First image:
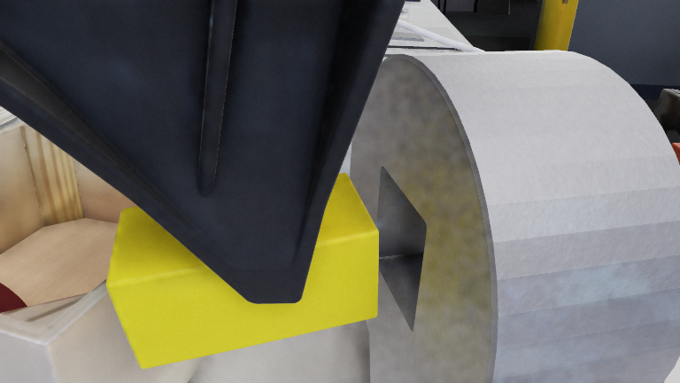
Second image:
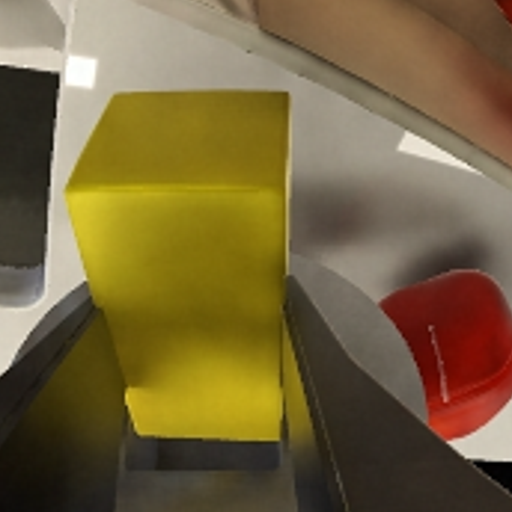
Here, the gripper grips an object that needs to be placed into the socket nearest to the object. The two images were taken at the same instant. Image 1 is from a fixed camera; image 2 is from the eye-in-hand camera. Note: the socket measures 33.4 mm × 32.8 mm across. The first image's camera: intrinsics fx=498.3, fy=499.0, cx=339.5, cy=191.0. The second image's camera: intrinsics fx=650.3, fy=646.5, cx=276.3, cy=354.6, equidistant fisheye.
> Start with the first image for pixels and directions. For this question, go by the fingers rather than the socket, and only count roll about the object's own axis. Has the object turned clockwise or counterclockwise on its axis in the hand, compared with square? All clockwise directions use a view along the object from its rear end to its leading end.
clockwise
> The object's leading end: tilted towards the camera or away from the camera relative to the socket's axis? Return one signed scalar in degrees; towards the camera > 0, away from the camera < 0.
+2
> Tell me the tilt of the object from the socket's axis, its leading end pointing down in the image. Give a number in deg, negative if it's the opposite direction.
-4
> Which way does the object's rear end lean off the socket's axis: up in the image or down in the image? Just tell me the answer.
down
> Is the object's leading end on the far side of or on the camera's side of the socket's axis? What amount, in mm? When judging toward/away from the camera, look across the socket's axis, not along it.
2.7 mm to the far side
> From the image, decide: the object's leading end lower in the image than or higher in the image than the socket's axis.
higher
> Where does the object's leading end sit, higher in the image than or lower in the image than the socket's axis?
higher
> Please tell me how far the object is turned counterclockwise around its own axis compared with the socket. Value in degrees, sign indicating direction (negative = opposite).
-4
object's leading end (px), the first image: (362, 242)
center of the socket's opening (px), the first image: (396, 245)
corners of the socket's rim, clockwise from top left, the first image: (381, 163), (427, 224), (412, 334), (373, 259)
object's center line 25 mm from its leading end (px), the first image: (270, 260)
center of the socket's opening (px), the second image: (204, 402)
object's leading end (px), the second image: (215, 381)
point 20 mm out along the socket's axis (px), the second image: (194, 352)
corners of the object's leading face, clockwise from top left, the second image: (159, 327), (287, 330), (282, 443), (136, 437)
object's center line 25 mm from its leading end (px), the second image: (203, 299)
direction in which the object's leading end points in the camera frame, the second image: [0.01, 0.62, 0.78]
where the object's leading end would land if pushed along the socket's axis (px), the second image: (218, 401)
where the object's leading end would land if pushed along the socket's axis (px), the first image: (392, 239)
